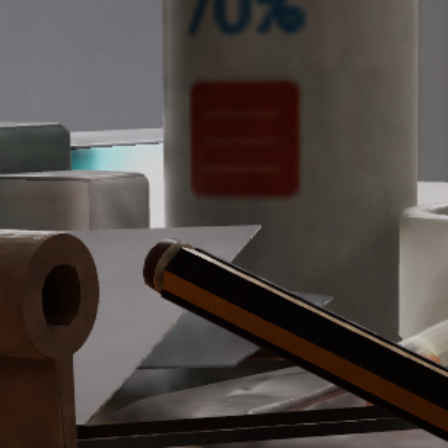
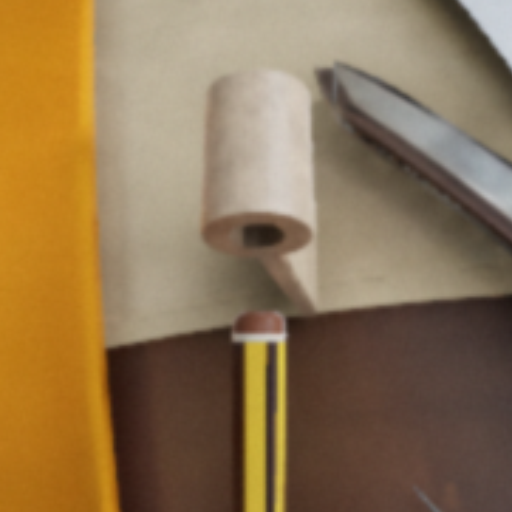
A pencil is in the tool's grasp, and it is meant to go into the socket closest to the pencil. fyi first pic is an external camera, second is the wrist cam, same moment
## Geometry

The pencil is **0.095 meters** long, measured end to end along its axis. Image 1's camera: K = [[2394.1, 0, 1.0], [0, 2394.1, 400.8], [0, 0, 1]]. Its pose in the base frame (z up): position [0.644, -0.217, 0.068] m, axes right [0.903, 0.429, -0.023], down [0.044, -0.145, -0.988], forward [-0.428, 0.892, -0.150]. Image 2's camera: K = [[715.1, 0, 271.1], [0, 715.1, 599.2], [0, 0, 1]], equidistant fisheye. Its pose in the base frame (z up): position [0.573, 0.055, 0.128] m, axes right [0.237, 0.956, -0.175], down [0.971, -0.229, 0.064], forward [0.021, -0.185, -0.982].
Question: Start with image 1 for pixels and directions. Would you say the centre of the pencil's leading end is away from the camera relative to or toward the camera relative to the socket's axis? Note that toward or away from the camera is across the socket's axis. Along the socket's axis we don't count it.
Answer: away
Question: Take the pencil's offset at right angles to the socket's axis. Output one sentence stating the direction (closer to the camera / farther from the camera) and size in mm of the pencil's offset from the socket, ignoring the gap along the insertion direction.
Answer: The pencil is 0.6 mm farther from the camera.
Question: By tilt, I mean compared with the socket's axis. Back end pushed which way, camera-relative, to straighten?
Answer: Away from the camera.
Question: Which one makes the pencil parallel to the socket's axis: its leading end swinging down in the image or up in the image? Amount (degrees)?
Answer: down, 19 degrees
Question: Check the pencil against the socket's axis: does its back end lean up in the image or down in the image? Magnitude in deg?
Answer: down, 19 degrees
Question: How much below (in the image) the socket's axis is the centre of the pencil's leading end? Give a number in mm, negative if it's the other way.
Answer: -5.0
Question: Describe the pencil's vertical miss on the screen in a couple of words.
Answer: Too far up
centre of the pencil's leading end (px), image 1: [155, 260]
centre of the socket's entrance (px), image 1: [61, 296]
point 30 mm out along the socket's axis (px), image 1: [270, 309]
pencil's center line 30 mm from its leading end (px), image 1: [354, 358]
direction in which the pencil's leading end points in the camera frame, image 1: [-0.70, -0.40, 0.60]
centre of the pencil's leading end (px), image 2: [259, 310]
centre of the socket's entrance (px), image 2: [257, 236]
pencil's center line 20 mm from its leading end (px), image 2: [258, 461]
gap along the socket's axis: 13.2 mm
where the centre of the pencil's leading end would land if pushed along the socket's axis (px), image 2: [259, 220]
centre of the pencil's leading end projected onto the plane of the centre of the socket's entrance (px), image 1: [67, 255]
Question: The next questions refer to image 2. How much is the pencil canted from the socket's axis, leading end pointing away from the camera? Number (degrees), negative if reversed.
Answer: -19
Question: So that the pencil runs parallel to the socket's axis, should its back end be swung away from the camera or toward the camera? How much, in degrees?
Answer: toward, 19 degrees
